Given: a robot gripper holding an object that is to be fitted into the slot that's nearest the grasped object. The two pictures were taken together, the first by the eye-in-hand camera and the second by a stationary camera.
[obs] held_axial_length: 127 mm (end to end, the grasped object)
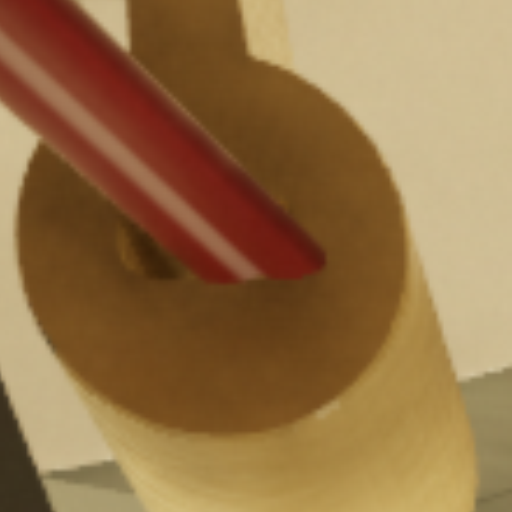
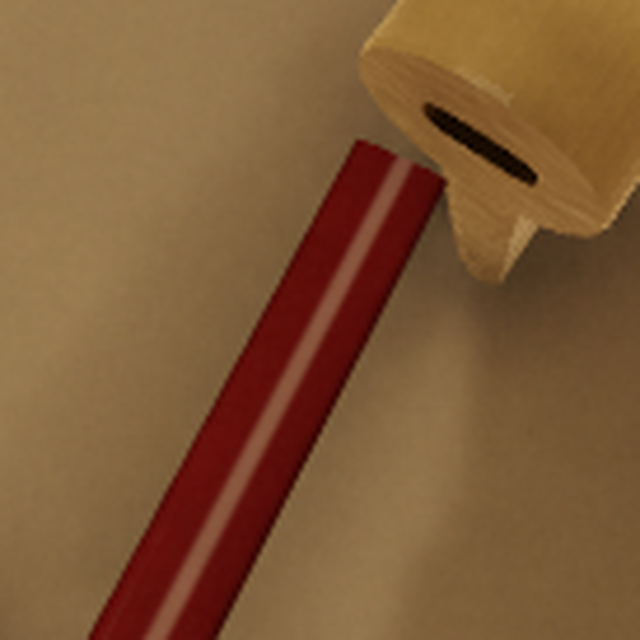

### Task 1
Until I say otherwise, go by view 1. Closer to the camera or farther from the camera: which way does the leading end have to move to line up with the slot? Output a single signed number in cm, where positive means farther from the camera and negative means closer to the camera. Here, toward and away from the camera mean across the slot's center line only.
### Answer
0.33

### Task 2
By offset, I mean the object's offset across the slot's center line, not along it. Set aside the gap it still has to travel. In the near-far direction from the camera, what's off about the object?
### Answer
It's too near the camera.

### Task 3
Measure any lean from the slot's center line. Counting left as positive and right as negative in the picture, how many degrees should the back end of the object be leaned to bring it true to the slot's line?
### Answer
-9°

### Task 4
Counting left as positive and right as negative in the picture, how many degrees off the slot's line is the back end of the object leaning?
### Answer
9°
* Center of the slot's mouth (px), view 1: [206, 235]
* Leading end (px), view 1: [258, 261]
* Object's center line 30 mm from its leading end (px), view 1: [41, 57]
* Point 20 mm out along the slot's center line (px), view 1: [139, 83]
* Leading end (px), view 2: [401, 161]
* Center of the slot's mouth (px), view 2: [479, 144]
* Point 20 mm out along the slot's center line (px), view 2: [283, 419]
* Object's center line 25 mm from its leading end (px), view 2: [193, 559]
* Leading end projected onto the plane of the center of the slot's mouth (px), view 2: [442, 104]
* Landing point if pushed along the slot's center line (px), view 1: [271, 291]

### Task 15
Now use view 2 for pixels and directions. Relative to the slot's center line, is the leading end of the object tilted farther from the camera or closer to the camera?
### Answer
Farther

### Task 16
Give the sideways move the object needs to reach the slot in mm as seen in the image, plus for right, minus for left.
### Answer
+3.1 mm

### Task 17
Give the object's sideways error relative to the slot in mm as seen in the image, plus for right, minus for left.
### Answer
-3.1 mm
